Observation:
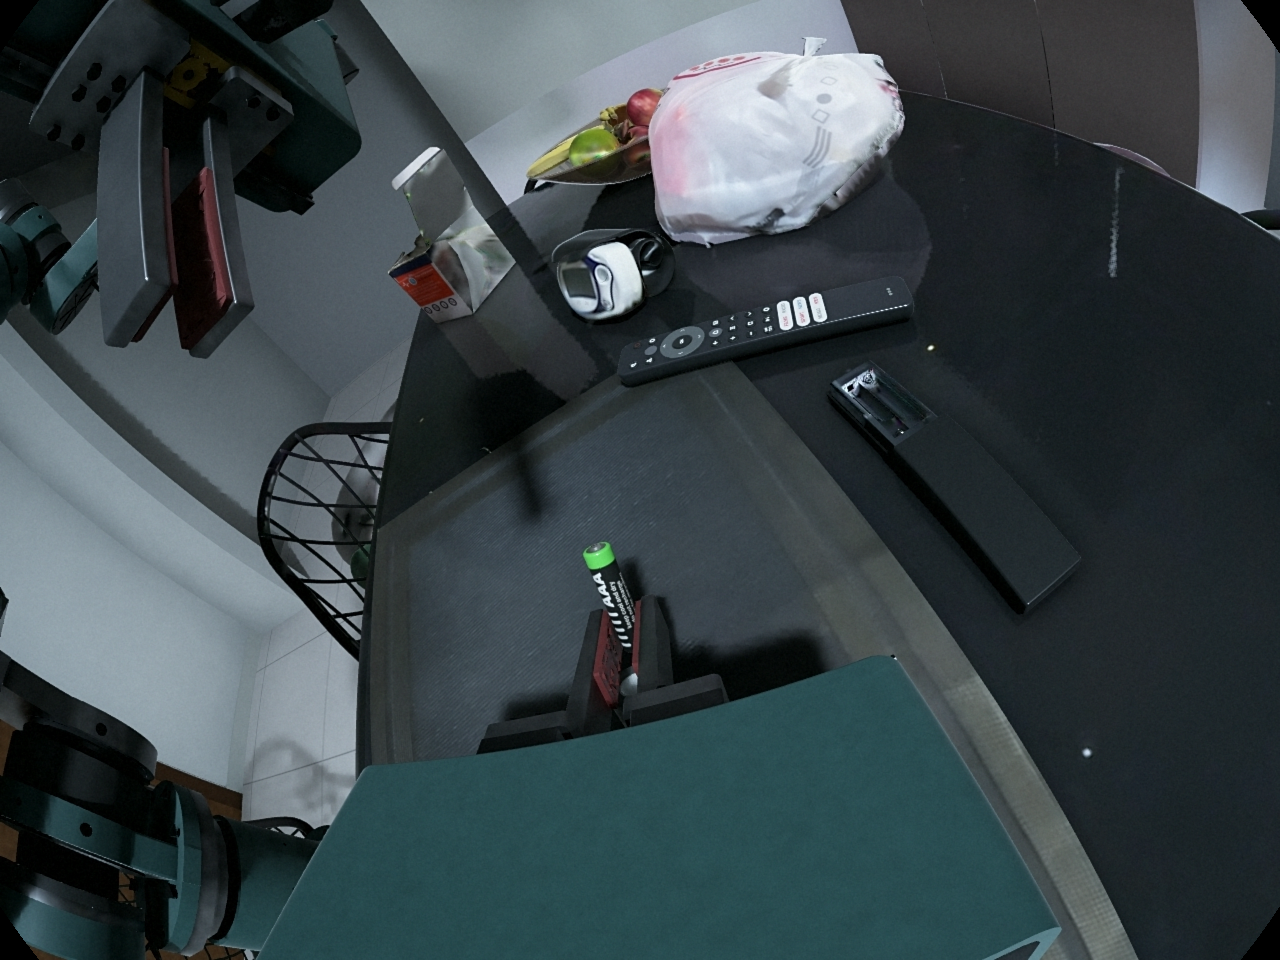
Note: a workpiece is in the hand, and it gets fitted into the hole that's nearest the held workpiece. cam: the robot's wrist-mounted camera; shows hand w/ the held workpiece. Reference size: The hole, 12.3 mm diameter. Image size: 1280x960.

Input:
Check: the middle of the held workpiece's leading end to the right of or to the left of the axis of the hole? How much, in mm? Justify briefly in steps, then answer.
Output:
Leading end at x=636, y=645, hole at x=635, y=684
Gap along the axis ≈ 14.3 mm
Pushed straight in, it lands at x=651, y=671
Its miss has a component of 19.9 px to the right
Scale that way ≈ 2.52 px/mm
Offset = 19.9 / 2.52 = 7.9 mm
Answer: Right, 7.9 mm
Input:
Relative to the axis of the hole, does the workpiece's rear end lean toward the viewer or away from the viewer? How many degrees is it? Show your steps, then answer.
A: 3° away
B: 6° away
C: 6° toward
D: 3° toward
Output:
Leading end at x=636, y=645
30 mm back along its center line: x=609, y=579
If it were straight, that would be at x=603, y=584
The difference has a component of 1.8 px away from the viewer
At about 1.22 px/mm, that's 1.8 / 1.22 = 1.5 mm
Its rear end leans asin(1.5 / 30) = 3° that way, so its leading end points toward the viewer
Answer: A
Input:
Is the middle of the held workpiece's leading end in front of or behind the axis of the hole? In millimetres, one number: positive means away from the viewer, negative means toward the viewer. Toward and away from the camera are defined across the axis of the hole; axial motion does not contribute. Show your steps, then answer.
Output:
Leading end at x=636, y=645, hole at x=635, y=684
Gap along the axis ≈ 14.3 mm
Pushed straight in, it lands at x=651, y=671
Its miss has a component of 3.6 px away from the viewer
Scale that way ≈ 1.5 px/mm
Offset = 3.6 / 1.5 = 2.4 mm
Answer: 2.4
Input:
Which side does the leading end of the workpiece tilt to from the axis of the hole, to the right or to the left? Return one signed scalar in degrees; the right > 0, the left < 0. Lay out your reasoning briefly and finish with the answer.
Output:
Leading end at x=636, y=645
30 mm back along its center line: x=609, y=579
If it were straight, that would be at x=603, y=584
The difference has a component of 7.1 px to the right
At about 2.76 px/mm, that's 7.1 / 2.76 = 2.6 mm
Its rear end leans asin(2.6 / 30) = 5° that way, so its leading end points to the left
Answer: -5
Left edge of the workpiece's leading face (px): x=624, y=651
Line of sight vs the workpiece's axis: 59°
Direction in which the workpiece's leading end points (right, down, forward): [0.33, 0.91, 0.24]
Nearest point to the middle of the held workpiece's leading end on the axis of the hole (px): x=620, y=658
